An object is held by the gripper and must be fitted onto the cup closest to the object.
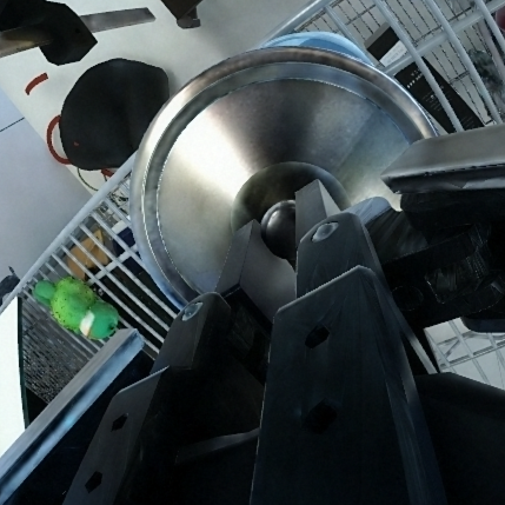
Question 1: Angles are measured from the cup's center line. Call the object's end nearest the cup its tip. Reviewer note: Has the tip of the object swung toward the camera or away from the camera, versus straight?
The tip has swung 15° away from the camera.

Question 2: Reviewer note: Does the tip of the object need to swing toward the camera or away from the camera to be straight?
The tip needs to swing 15° toward the camera.

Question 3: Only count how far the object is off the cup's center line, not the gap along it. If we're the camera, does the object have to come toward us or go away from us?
toward us

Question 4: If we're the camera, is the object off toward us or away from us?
away from us

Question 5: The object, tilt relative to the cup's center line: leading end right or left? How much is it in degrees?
Left, 7°

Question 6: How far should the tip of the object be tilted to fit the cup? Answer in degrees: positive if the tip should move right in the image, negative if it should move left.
+7°

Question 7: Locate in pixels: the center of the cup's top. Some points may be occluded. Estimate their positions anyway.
(307, 116)

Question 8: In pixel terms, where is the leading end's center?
(291, 216)

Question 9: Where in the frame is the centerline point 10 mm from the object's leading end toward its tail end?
(292, 229)

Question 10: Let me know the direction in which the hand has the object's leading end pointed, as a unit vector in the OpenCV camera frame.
[0.04, -0.35, 0.93]

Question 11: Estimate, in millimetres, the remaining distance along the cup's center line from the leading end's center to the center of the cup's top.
13.3 mm

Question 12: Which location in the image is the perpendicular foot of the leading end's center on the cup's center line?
(301, 131)

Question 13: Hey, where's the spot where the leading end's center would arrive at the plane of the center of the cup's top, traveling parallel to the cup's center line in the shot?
(298, 194)
